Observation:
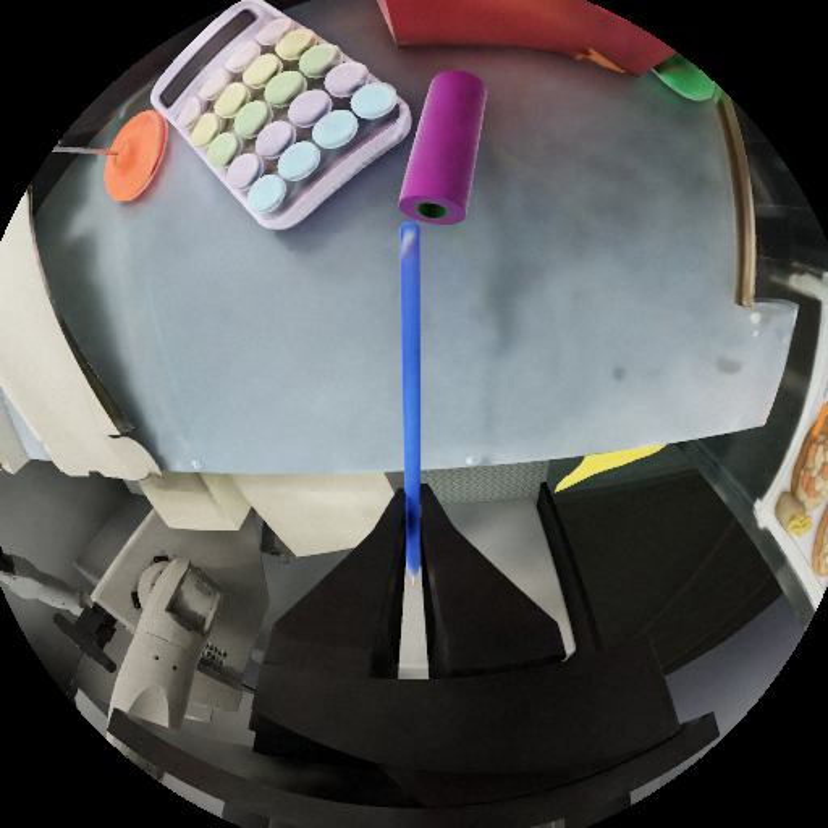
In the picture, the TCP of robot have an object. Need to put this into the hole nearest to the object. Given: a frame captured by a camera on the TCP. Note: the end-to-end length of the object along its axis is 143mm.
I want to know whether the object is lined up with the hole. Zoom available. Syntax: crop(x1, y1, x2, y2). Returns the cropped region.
crop(320, 160, 490, 330)
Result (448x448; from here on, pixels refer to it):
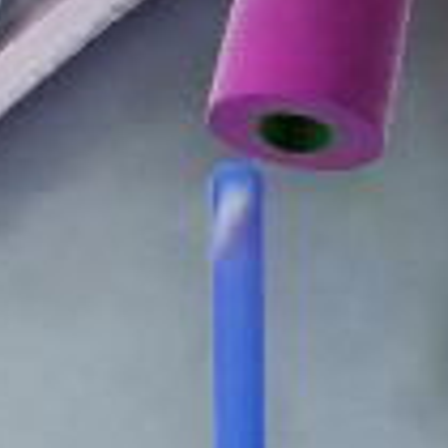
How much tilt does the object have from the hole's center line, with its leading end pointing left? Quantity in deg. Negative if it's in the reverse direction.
+11
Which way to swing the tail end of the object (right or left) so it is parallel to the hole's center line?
left
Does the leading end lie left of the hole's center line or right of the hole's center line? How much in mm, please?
6 mm left
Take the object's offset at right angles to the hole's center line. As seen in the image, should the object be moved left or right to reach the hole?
Right
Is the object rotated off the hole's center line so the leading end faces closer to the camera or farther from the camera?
closer
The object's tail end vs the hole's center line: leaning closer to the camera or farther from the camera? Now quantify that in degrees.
8° farther
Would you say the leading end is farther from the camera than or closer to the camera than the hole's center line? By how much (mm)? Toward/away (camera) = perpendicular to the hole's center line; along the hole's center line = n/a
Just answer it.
3 mm closer
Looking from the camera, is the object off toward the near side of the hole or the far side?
Near side
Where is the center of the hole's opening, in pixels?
[294, 134]
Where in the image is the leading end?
[236, 164]
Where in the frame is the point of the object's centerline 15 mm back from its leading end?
[238, 292]
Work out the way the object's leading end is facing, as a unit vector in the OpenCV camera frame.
[-0.01, -0.94, -0.35]
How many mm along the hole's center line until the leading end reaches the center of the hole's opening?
7 mm
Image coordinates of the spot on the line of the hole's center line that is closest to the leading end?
[284, 183]
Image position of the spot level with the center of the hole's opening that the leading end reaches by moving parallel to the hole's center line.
[248, 113]
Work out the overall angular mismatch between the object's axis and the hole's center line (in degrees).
14
